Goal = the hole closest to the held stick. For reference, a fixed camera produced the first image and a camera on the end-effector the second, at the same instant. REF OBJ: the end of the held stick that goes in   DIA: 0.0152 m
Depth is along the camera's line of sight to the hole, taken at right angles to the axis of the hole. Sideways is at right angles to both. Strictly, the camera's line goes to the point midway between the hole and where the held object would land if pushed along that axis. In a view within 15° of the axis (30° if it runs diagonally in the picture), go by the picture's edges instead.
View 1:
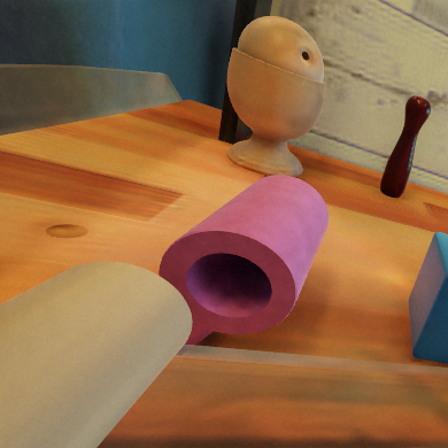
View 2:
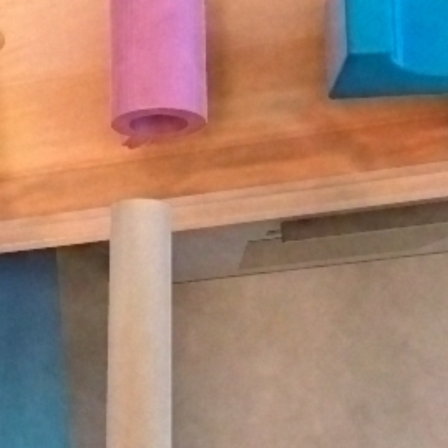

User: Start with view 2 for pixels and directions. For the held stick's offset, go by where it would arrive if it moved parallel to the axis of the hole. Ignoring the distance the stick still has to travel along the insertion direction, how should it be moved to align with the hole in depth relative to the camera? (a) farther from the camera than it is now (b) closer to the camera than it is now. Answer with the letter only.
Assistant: a
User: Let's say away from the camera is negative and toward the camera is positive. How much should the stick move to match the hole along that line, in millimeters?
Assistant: -11.2 mm
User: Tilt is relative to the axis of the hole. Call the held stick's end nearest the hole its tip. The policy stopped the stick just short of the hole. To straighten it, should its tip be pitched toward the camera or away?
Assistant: Its tip should be pitched toward the camera.
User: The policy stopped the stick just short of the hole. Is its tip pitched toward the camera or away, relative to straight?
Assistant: Its tip is pitched away from the camera.
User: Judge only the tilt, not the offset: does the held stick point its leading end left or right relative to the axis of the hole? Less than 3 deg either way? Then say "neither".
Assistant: neither
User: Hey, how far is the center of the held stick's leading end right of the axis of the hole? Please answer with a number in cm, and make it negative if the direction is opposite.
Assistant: -0.47
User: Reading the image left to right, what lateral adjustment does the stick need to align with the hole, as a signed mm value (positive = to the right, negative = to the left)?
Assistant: +4.7 mm
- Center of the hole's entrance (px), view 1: (230, 287)
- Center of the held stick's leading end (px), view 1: (127, 312)
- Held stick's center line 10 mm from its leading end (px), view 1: (52, 371)
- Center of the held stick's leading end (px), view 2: (141, 205)
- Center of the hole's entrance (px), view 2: (158, 124)
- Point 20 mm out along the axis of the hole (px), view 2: (159, 197)
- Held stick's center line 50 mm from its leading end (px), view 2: (137, 413)
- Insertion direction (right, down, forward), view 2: [-0.01, -0.99, 0.13]
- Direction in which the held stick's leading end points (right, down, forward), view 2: [0.02, -0.98, 0.18]
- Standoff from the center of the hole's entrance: 2.44 cm
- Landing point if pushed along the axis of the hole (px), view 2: (140, 110)
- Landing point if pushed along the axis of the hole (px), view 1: (217, 234)
